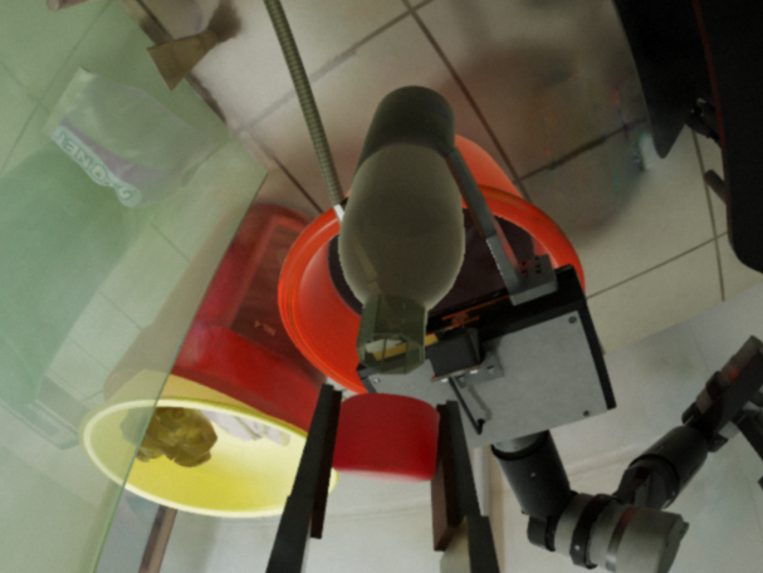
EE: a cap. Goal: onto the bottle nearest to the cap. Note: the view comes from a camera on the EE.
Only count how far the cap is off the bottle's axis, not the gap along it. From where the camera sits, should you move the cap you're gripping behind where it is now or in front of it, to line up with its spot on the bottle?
Behind

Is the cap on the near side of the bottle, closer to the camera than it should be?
Yes

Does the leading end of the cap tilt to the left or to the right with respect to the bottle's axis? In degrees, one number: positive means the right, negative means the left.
1

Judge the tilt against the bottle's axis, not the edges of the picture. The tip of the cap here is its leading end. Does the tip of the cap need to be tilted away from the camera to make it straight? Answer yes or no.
yes
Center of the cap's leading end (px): [390, 406]
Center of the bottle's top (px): [390, 355]
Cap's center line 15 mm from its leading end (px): [384, 452]
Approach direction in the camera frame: [0.09, -0.62, 0.78]

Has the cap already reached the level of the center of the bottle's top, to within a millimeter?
No
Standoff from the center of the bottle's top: 26.7 mm
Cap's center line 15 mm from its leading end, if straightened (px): [386, 447]
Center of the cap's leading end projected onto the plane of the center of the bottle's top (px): [395, 342]
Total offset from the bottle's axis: 7.5 mm
